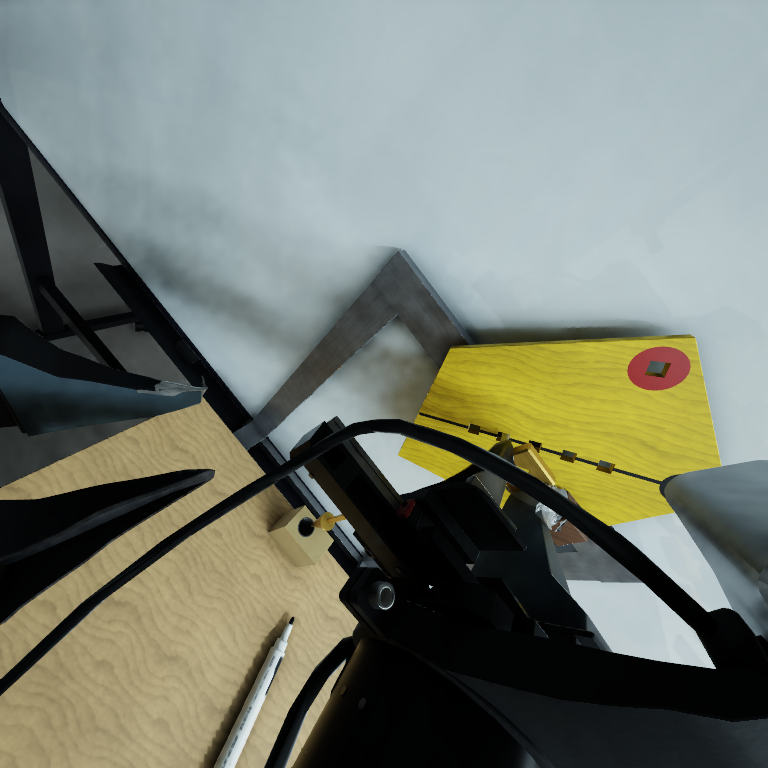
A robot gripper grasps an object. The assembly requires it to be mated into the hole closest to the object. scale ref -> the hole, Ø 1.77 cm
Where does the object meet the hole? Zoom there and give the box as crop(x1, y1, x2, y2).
crop(270, 470, 370, 570)
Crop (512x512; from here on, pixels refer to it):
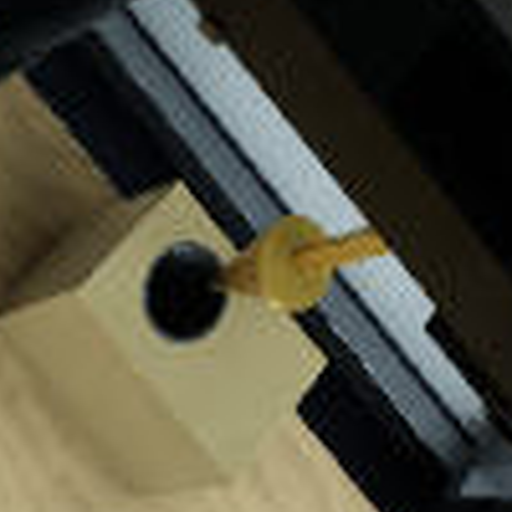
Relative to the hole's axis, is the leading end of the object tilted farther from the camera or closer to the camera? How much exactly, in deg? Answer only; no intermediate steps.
Closer, 1°
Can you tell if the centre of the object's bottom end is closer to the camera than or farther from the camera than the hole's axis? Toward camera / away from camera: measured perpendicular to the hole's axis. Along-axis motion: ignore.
Farther
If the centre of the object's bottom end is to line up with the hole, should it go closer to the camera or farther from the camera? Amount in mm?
Closer, 2.3 mm
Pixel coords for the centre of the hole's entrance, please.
[186, 292]
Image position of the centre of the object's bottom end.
[213, 283]
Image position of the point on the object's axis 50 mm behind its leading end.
[340, 249]
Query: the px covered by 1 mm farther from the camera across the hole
4.6
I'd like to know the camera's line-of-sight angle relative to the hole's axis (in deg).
26°
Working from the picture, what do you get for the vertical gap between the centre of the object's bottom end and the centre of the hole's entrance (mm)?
7.7 mm
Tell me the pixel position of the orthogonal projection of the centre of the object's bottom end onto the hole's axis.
[203, 286]
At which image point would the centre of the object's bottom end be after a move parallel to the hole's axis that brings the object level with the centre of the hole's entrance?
[196, 289]
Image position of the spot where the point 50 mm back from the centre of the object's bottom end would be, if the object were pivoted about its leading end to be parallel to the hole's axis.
[335, 246]
